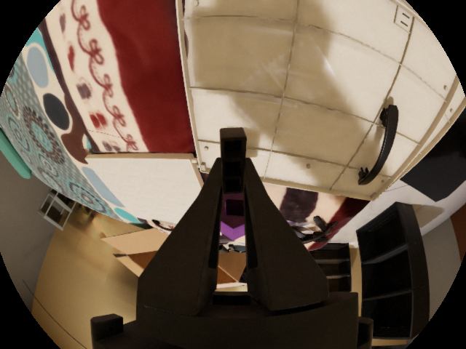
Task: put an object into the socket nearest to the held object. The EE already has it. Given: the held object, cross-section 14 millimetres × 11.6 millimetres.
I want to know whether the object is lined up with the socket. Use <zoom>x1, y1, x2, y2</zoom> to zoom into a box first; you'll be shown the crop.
<zoom>140, 120, 280, 260</zoom>
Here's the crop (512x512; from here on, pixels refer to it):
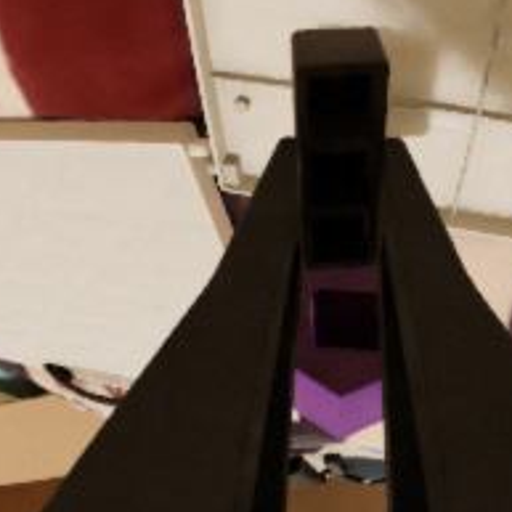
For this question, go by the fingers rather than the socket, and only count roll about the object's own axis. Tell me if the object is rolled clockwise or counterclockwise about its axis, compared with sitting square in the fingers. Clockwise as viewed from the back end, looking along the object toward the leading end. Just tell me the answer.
Counterclockwise
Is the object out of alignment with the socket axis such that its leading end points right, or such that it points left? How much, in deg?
0 degrees
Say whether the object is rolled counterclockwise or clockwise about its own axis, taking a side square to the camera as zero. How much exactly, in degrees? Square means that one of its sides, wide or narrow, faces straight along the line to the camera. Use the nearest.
7 degrees counterclockwise
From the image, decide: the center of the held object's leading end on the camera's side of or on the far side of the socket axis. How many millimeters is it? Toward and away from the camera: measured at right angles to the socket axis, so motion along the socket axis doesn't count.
2 mm to the camera's side
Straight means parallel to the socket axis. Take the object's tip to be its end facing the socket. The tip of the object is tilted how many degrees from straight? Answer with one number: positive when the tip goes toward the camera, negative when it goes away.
+8°
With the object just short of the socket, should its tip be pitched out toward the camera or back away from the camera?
Back away from the camera
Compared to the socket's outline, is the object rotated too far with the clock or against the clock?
against
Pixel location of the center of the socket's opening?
(347, 318)
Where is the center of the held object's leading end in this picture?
(336, 247)
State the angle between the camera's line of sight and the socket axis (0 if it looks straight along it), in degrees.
28
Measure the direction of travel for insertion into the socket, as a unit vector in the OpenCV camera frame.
[0.00, 0.63, 0.77]
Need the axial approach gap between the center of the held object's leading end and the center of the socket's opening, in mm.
33
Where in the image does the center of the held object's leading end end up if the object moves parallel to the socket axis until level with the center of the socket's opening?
(337, 326)
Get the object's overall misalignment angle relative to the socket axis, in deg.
8
